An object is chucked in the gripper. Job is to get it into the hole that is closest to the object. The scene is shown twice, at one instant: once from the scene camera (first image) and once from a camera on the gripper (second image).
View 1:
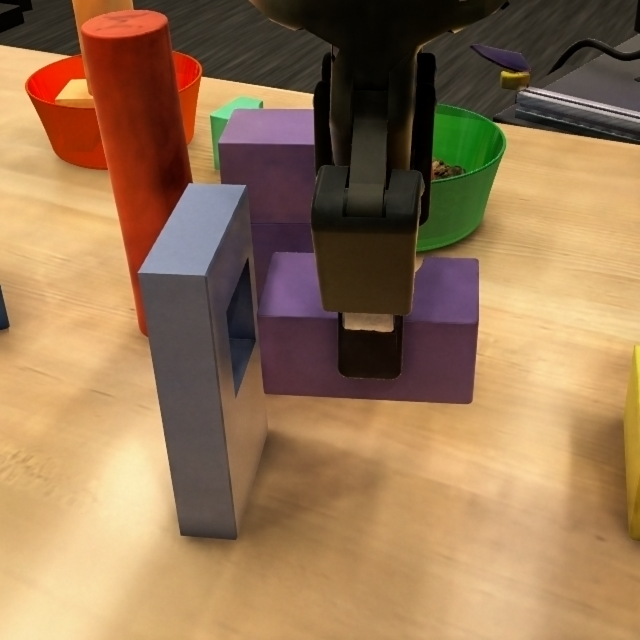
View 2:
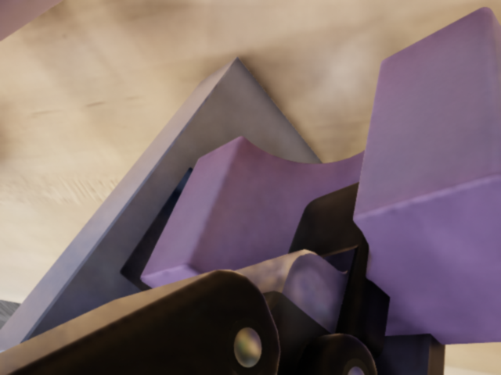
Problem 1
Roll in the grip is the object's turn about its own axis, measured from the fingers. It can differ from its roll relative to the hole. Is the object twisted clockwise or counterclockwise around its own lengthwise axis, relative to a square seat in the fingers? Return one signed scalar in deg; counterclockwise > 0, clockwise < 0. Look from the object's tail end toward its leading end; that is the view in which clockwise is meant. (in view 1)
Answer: 6

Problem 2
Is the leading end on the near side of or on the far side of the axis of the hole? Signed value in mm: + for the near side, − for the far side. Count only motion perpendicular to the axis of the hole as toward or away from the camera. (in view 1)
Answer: -0.3

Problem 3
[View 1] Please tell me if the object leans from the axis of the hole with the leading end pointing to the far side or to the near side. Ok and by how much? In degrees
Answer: near side, 1°

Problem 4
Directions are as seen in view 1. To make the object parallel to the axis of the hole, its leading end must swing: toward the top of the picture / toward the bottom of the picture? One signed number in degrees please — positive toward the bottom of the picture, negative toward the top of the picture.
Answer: 0

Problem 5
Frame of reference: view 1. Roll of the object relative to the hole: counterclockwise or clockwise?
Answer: counterclockwise

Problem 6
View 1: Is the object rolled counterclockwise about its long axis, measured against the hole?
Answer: yes

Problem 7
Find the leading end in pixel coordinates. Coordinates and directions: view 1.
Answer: (267, 322)

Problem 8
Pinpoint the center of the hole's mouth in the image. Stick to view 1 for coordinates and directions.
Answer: (242, 327)

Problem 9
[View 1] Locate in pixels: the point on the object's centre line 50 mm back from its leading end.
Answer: (402, 328)

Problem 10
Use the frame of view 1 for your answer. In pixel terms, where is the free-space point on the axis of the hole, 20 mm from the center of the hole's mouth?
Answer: (295, 329)

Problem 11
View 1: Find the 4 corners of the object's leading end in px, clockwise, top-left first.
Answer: (271, 251), (278, 329), (263, 395), (254, 314)

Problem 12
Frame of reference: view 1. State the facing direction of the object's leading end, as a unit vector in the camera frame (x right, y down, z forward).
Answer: [-0.99, -0.04, 0.12]

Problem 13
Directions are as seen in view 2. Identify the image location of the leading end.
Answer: (222, 253)

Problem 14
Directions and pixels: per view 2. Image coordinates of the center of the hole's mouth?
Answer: (205, 258)

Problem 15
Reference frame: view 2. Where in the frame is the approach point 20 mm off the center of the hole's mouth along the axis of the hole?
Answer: (255, 245)

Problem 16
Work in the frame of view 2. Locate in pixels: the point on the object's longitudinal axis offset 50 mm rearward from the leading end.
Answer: (392, 205)

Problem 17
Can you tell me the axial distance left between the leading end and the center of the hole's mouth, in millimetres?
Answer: 9.4 mm

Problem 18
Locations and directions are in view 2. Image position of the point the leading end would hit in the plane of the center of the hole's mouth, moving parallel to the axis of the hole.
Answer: (200, 259)

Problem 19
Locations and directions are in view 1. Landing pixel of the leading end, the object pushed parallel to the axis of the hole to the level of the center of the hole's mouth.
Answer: (242, 321)

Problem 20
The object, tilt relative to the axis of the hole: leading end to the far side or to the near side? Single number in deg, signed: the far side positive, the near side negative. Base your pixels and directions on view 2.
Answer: 0

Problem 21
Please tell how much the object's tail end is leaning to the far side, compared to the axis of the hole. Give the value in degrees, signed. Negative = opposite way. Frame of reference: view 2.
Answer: 0
